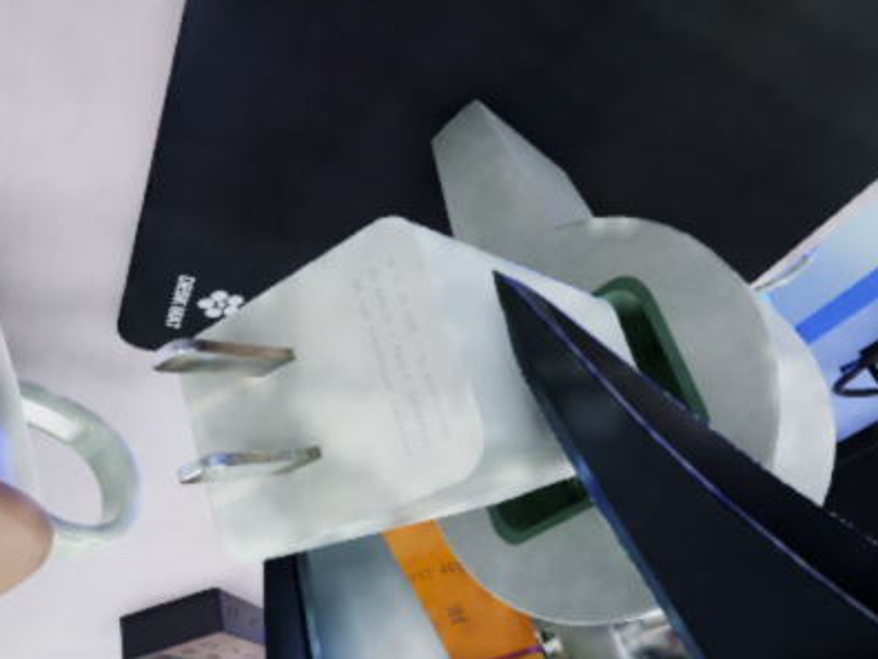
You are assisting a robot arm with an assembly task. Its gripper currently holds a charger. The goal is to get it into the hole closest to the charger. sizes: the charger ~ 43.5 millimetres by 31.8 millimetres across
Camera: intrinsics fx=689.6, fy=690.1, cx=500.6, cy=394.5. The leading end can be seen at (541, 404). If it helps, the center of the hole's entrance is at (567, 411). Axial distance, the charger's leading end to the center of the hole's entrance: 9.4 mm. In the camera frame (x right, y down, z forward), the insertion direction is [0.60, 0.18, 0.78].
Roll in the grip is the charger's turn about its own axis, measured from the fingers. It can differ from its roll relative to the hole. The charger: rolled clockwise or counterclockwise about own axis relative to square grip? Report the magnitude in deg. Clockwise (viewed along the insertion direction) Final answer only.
Clockwise, 10°
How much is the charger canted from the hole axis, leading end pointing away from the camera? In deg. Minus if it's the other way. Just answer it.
11
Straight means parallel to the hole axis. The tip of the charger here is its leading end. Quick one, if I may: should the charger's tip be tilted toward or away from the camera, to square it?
Toward
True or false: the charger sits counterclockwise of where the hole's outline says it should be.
False.
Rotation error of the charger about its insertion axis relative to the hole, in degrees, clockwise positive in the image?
+7
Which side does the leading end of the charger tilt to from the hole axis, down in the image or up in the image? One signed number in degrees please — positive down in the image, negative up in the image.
-7
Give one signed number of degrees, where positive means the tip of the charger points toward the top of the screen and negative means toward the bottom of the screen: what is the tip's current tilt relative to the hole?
7
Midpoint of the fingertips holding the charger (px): (400, 376)
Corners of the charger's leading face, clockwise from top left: (435, 373), (609, 288), (667, 441), (479, 510)
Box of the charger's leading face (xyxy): [435, 288, 667, 510]
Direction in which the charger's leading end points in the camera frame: [0.47, 0.02, 0.88]
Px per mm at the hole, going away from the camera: 3.9
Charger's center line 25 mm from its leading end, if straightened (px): (463, 380)
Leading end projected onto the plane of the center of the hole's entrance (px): (565, 411)
